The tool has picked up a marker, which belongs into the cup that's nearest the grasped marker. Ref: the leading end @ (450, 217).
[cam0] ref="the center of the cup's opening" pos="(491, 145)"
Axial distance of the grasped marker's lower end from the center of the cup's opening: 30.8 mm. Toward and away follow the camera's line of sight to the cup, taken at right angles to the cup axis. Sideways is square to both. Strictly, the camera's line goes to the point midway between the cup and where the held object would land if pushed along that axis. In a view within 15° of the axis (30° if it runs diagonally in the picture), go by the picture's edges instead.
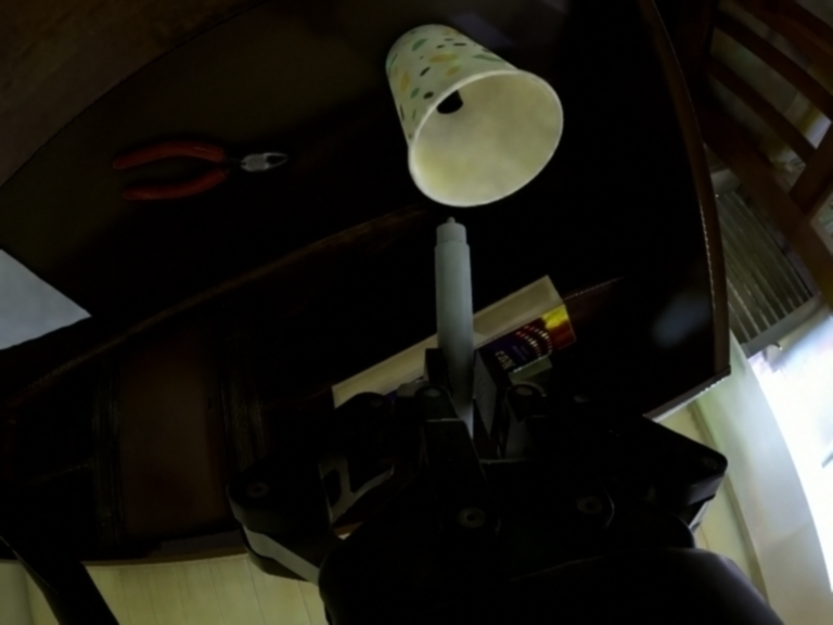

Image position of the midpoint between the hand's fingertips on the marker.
(458, 370)
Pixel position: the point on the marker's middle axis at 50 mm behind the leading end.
(454, 318)
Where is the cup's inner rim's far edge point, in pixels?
(512, 190)
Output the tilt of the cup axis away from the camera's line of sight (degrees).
44 degrees
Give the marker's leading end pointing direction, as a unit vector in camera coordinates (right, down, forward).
[0.00, -0.96, 0.27]
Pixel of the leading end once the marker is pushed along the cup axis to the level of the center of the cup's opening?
(430, 177)
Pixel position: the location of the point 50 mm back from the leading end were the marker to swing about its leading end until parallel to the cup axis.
(490, 302)
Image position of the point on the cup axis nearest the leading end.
(517, 182)
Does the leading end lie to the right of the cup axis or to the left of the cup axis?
left
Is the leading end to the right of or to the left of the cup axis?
left
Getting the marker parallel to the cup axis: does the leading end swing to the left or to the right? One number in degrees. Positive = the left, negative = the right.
21
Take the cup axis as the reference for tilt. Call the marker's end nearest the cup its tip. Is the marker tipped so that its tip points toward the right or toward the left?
Its tip points toward the right.
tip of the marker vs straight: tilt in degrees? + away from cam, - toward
-6°
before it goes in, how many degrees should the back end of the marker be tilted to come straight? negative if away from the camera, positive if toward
+6°
